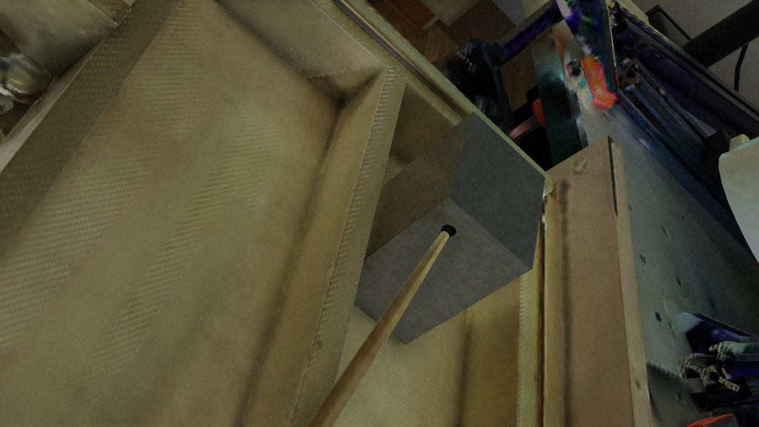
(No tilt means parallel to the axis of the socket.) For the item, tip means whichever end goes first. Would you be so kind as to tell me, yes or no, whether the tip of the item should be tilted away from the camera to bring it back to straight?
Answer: Yes

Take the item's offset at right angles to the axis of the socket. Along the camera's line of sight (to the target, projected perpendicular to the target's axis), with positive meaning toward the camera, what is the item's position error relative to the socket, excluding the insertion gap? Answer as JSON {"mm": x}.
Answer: {"mm": 7.3}

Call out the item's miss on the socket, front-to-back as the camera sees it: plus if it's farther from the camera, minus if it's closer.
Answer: -7.3 mm

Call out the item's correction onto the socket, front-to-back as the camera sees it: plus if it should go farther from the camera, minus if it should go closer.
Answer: +7.3 mm

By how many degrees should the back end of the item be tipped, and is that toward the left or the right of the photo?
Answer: 12.4°, toward the right.
